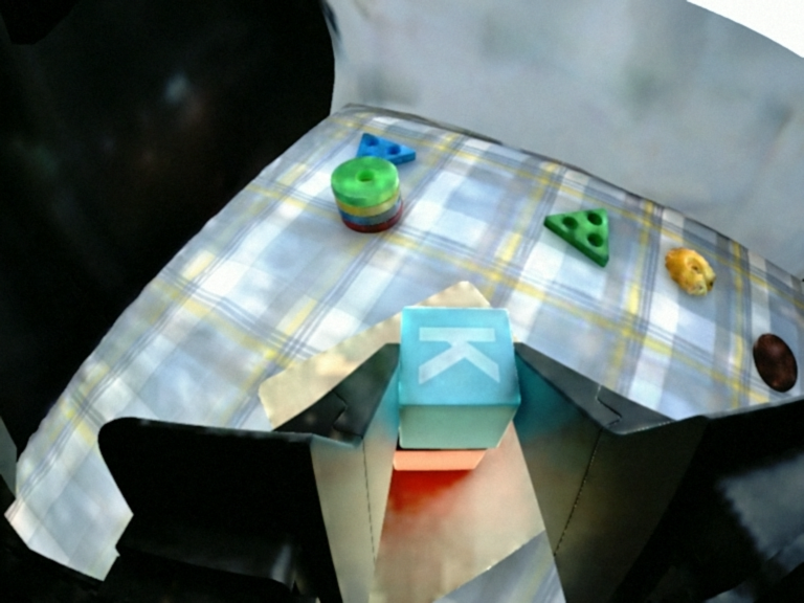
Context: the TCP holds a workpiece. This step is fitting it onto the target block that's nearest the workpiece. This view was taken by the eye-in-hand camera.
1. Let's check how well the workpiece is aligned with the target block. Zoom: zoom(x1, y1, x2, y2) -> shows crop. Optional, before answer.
zoom(350, 310, 570, 530)
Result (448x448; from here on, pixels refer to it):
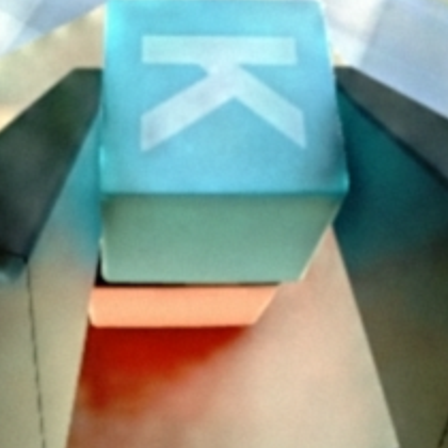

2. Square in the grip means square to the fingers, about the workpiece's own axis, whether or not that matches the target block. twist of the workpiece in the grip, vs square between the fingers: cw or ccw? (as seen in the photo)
cw

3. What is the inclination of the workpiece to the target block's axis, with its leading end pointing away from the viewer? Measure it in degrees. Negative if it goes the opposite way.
-5.7

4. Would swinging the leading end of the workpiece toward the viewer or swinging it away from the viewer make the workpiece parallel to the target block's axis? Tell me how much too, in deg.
5.7° away

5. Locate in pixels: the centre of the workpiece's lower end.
(201, 195)

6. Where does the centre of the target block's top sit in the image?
(182, 195)

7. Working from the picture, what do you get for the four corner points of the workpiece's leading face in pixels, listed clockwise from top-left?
(109, 112), (288, 114), (302, 283), (102, 283)

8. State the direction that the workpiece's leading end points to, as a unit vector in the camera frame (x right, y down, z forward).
[0.02, 0.65, 0.76]

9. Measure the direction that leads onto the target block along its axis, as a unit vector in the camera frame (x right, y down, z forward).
[0.02, 0.56, 0.83]
